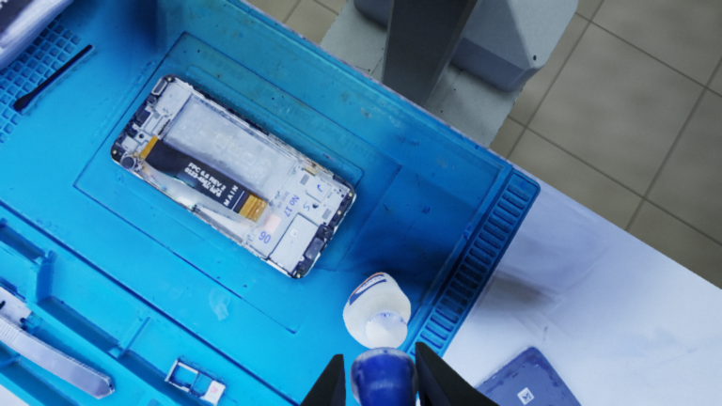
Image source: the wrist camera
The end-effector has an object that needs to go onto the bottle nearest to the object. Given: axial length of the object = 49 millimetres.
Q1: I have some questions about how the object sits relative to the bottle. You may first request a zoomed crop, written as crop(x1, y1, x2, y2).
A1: crop(290, 246, 450, 406)
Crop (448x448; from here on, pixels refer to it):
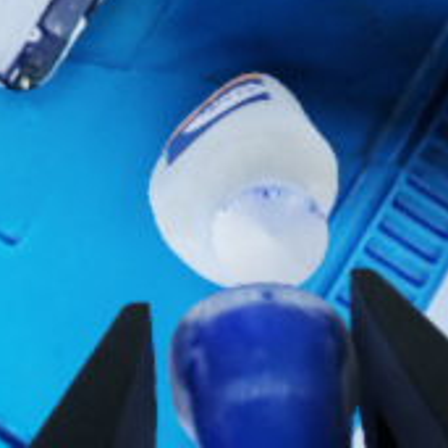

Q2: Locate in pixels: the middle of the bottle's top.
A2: (269, 236)

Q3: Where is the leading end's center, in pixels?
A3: (259, 352)

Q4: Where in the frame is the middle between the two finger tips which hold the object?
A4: (251, 328)

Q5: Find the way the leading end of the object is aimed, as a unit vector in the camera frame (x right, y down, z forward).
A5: [-0.06, -0.25, 0.97]

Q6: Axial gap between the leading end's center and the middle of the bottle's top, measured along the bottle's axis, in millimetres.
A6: 25.1 mm

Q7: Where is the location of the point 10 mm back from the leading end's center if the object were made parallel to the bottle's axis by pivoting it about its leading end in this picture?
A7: (265, 396)

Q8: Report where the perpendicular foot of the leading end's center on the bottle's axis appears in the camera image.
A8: (286, 306)

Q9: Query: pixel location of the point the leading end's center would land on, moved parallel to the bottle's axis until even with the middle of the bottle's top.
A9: (248, 273)

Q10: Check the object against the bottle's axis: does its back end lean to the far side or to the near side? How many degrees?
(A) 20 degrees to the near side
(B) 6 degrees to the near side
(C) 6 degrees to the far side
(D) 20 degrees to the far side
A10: D

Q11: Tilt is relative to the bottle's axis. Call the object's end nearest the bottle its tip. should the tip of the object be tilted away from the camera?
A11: yes

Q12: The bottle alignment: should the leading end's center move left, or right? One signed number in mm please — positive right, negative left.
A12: 4.3

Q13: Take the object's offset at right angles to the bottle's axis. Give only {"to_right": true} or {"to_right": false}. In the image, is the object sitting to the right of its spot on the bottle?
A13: {"to_right": false}

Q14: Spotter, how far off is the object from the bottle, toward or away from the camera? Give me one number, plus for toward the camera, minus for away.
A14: -4.8 mm
